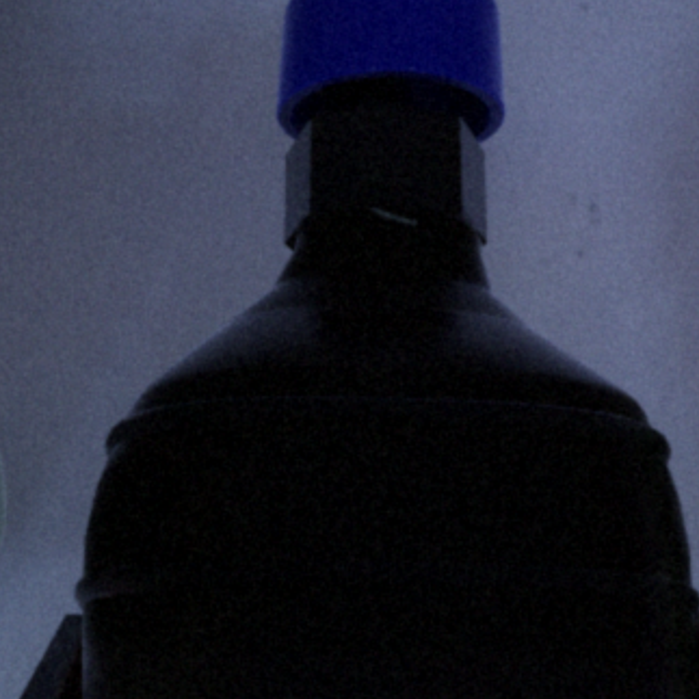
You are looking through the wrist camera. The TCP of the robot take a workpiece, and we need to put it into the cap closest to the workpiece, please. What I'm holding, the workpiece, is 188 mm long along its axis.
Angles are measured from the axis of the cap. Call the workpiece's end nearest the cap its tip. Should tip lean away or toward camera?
toward
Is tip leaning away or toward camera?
away
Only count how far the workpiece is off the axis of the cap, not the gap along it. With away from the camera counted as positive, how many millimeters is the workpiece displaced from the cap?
-5.4 mm
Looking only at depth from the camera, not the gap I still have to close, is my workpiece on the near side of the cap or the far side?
It's on the near side.
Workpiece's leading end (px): [384, 152]
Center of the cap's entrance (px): [389, 120]
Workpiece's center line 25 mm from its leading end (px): [384, 322]
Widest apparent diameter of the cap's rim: 199 px
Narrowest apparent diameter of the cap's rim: 81 px
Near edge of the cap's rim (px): [390, 76]
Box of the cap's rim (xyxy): [290, 77, 490, 157]
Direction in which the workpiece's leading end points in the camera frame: [0.01, -0.96, 0.27]
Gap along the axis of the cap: 7.0 mm
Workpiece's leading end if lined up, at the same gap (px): [389, 167]
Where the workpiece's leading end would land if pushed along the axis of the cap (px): [385, 104]
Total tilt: 7 deg
